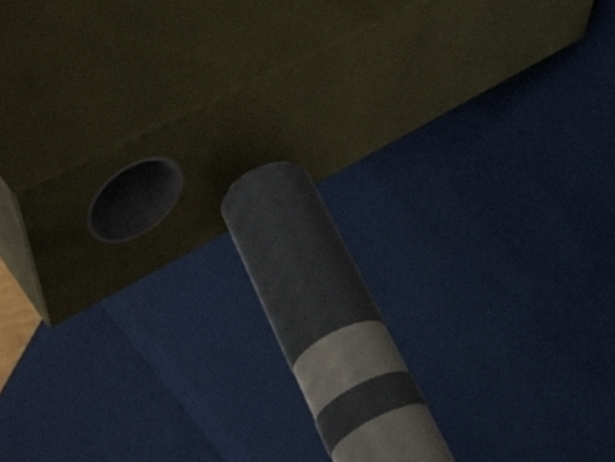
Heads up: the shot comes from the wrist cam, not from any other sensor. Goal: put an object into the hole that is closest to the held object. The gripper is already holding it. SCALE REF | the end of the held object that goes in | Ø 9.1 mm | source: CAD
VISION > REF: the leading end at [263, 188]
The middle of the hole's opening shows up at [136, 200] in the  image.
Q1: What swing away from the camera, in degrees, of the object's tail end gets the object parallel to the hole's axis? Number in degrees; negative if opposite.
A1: -2
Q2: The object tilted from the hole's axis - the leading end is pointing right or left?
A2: right
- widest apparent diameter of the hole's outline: 102 px
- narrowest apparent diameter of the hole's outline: 60 px
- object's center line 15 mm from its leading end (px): [325, 319]
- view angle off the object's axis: 59 degrees
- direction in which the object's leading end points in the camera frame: [-0.42, -0.74, 0.53]
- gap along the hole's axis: 8.0 mm
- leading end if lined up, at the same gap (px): [180, 252]
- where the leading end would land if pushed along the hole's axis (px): [217, 140]
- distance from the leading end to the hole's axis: 9.9 mm
